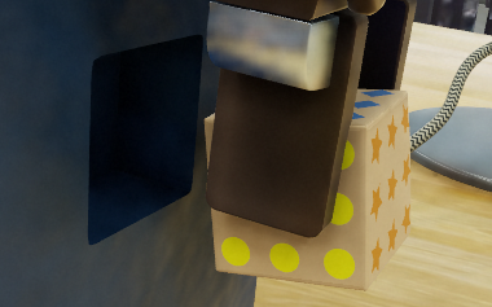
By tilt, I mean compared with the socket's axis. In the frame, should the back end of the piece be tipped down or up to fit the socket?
down
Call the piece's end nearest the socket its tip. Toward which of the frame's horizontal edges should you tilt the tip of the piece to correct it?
Toward the top edge
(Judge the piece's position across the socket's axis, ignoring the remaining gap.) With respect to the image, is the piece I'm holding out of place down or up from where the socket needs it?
down
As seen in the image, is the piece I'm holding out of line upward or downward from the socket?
downward
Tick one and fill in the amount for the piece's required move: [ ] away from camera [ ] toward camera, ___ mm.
Toward camera, 21.9 mm
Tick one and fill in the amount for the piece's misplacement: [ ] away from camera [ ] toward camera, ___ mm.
Away from camera, 21.9 mm
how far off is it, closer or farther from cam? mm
farther, 21.9 mm
